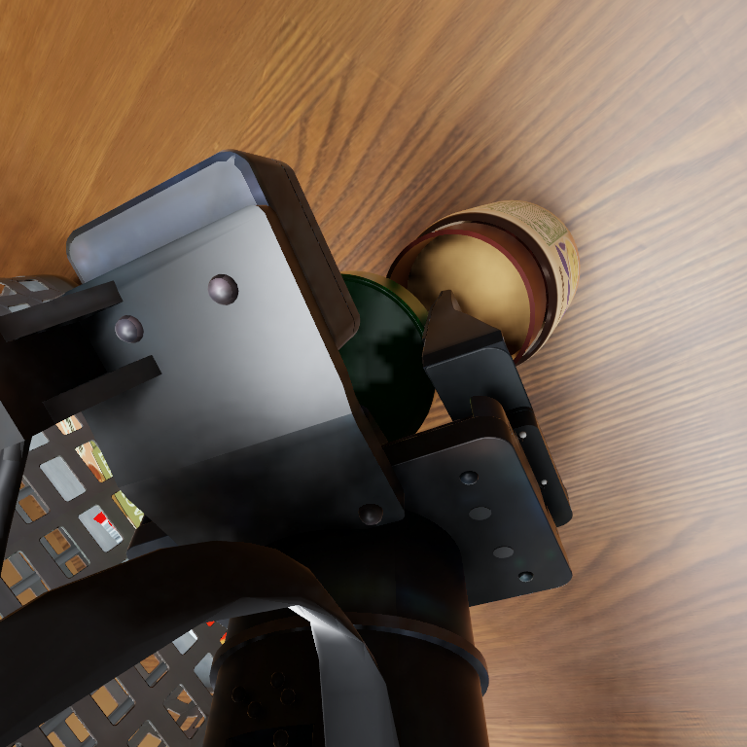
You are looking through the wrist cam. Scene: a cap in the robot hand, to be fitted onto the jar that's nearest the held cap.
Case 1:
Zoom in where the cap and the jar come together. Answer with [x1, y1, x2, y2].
[190, 50, 640, 500]
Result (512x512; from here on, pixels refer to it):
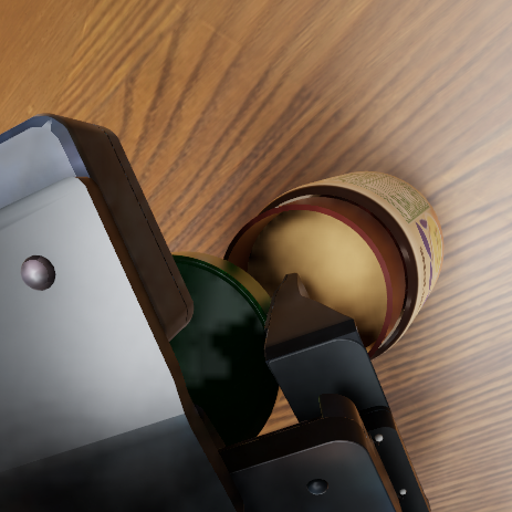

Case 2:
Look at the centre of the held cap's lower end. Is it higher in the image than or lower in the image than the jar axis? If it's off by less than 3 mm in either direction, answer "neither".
lower

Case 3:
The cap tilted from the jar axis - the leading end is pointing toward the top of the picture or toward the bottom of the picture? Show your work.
Leading end at (186, 355)
10 mm back along its center line: (178, 361)
If it were straight, that would be at (170, 366)
The difference has a component of 5.9 px toward the top of the picture
At about 3.0 px/mm, that's 5.9 / 3.0 = 2.0 mm
Its rear end leans asin(2.0 / 10) = 12° that way, so its leading end points toward the bottom of the picture
=> down

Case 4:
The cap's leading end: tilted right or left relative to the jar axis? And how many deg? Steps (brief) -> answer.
Leading end at (186, 355)
10 mm back along its center line: (178, 361)
If it were straight, that would be at (170, 366)
The difference has a component of 7.2 px right
At about 2.86 px/mm, that's 7.2 / 2.86 = 2.5 mm
Its rear end leans asin(2.5 / 10) = 14° that way, so its leading end points left
=> left, 14 degrees

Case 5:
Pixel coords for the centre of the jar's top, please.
(299, 297)

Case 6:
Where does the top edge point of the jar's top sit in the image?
(305, 203)

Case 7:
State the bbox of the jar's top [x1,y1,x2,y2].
[218, 204, 392, 382]

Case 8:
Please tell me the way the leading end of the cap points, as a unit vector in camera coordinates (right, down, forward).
[0.22, -0.20, 0.95]

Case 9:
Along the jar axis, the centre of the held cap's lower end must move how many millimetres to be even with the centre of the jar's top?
24.7 mm

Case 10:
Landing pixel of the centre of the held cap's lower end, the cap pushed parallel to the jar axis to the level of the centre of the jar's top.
(221, 332)
